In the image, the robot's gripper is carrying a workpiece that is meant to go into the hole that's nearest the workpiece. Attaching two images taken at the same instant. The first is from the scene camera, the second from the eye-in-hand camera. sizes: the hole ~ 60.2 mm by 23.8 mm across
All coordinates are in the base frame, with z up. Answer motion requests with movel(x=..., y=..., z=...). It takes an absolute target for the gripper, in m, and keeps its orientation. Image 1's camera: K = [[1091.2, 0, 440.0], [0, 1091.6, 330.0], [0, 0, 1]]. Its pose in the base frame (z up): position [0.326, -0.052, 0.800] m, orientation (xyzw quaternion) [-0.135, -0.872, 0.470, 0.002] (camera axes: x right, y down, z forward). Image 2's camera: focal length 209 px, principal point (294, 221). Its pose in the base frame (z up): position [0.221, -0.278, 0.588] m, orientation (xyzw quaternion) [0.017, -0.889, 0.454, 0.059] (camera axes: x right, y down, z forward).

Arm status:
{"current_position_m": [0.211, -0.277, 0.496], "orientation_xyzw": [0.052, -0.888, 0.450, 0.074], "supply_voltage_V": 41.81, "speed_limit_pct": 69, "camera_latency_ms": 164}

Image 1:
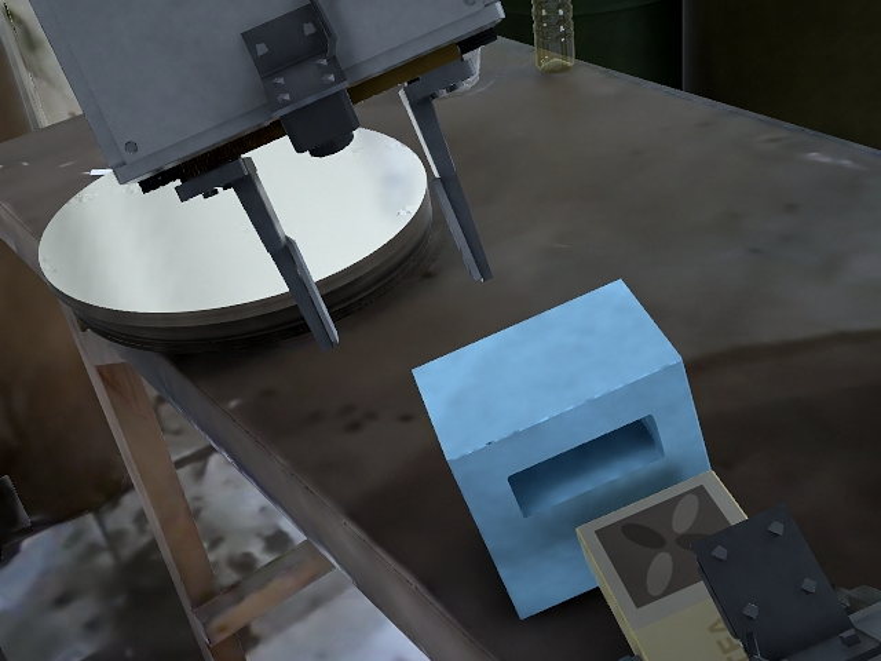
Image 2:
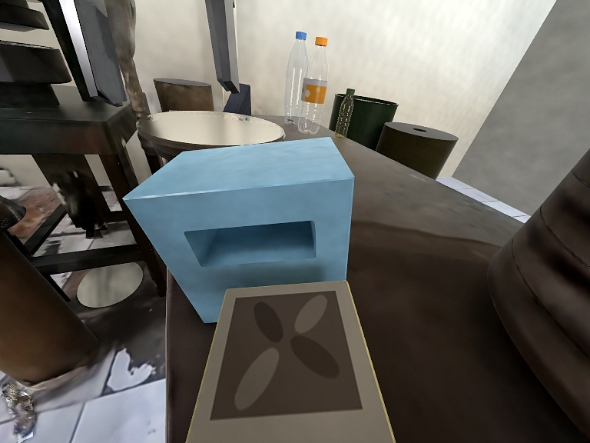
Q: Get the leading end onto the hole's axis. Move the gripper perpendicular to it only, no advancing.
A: movel(x=0.230, y=-0.277, z=0.517)
